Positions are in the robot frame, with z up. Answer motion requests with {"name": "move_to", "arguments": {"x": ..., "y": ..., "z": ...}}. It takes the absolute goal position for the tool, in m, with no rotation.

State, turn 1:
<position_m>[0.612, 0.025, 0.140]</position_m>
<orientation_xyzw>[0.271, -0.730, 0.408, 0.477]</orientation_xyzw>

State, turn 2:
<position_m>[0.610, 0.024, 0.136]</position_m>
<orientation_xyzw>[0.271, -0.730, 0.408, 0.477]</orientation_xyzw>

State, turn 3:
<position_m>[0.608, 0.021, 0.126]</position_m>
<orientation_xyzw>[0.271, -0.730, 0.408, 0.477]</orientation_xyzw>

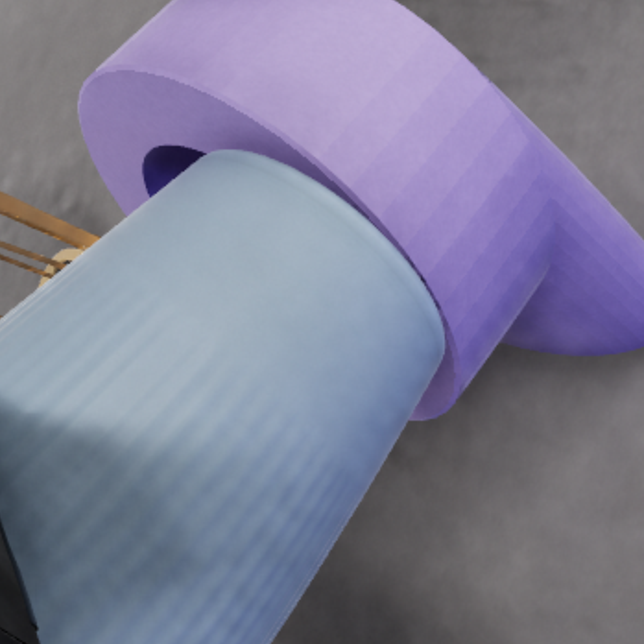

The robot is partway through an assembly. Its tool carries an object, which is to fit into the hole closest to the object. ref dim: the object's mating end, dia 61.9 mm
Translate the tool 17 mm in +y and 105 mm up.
{"name": "move_to", "arguments": {"x": 0.608, "y": 0.038, "z": 0.231}}
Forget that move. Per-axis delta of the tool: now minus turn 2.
[-0.002, -0.003, -0.010]
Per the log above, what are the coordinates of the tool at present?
[0.608, 0.021, 0.126]
